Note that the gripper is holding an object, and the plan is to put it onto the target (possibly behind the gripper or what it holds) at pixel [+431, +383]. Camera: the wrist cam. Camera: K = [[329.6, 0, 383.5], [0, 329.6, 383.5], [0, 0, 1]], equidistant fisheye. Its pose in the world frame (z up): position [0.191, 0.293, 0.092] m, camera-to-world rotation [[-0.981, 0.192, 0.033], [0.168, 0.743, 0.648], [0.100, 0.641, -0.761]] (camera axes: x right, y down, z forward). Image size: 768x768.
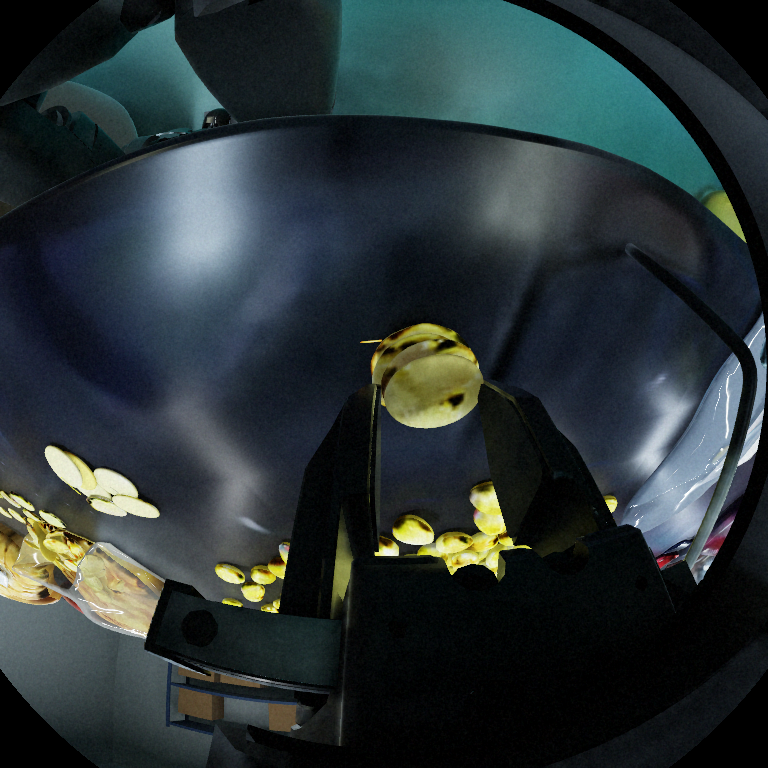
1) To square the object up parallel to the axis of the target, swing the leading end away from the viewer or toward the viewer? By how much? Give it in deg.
Away, 4°
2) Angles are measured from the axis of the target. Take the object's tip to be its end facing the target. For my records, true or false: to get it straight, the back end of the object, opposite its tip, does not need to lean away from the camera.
True
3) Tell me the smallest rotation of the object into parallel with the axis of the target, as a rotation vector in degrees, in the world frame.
[4, -1, 0]
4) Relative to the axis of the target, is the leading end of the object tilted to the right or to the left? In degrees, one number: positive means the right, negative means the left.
+1
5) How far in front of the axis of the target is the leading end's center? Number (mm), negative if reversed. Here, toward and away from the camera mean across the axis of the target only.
-0.4
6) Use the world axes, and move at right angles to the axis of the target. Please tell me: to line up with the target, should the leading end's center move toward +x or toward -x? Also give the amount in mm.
+x, 0.2 mm
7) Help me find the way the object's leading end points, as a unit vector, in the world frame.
[-0.01, -0.07, -1.00]
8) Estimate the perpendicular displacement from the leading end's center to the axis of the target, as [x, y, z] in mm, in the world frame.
[0.2, -0.4, 0.0]
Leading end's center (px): (433, 390)
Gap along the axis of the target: 2.8 mm
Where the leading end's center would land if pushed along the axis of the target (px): (431, 384)
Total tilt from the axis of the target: 4°
